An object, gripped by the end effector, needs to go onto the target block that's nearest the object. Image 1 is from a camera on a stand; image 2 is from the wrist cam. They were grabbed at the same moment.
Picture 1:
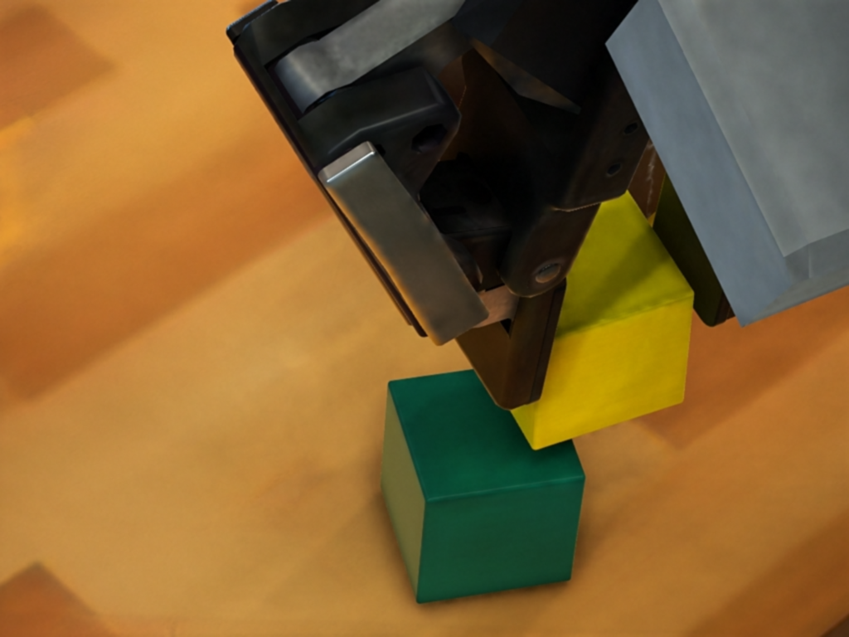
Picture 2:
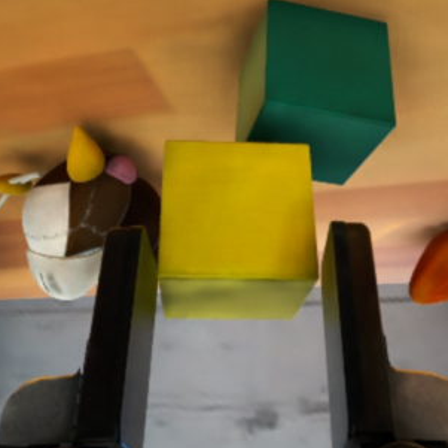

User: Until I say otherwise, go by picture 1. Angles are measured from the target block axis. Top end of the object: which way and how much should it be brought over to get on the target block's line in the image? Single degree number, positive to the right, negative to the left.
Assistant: 2.8°
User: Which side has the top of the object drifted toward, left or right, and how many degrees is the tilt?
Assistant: Left, 2.8°
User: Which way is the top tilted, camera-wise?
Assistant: Toward the camera.
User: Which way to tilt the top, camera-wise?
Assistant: Away from the camera.
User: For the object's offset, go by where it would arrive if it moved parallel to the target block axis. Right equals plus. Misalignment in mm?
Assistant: 14.4 mm
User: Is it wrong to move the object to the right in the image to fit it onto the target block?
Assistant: Yes
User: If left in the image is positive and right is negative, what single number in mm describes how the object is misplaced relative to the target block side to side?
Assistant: -14.4 mm
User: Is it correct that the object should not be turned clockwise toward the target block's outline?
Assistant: No
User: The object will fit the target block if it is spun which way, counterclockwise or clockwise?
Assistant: clockwise
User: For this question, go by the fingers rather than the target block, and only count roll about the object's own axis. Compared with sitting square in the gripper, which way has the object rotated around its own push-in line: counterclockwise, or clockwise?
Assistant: It has rotated clockwise, by 5.8 degrees.
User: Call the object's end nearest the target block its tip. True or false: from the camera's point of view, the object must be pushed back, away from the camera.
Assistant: False
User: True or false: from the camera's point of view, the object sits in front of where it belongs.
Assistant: False
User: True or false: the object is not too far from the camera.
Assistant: False
